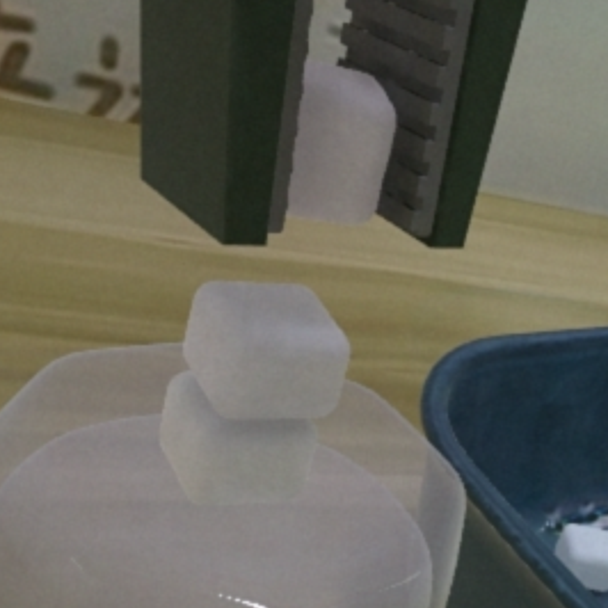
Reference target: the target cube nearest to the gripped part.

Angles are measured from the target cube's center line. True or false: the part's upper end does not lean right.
true

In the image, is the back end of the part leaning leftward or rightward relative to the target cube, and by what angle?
Leftward, 2.0°

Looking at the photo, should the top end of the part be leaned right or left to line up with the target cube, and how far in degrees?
Right, 2.0°

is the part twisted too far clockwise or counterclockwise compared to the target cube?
clockwise

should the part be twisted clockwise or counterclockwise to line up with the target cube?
counterclockwise

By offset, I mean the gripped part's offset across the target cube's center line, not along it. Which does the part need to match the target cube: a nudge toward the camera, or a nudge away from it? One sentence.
It needs a nudge toward the camera.

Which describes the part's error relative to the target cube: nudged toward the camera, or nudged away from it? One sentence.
It's nudged away from the camera.

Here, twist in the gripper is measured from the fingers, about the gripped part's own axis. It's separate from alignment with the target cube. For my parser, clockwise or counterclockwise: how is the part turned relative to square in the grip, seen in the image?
clockwise

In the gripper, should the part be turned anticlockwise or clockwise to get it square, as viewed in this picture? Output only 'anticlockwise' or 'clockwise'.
anticlockwise

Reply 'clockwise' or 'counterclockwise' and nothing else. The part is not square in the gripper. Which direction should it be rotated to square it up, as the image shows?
counterclockwise
